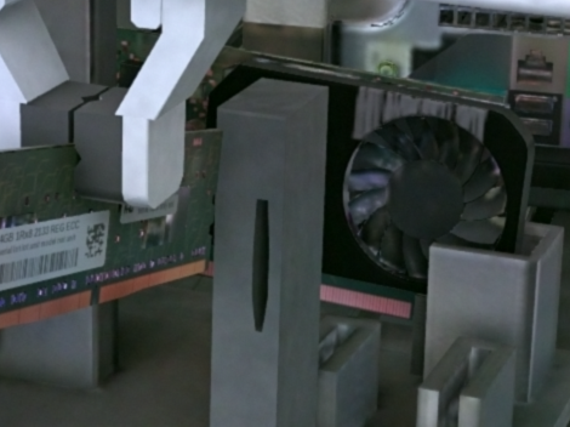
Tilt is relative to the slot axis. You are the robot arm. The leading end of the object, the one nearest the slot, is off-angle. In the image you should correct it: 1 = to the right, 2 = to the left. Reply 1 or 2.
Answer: 1

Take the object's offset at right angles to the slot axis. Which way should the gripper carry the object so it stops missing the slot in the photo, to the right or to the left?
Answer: It should carry it to the right.

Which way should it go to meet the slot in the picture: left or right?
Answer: Right

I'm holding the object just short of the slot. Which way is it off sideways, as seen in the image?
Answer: Left.

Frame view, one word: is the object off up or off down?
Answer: up

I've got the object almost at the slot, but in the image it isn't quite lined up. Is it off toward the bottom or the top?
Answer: top

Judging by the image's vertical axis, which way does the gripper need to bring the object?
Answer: Down

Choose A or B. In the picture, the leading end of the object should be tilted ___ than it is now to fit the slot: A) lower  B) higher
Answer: B
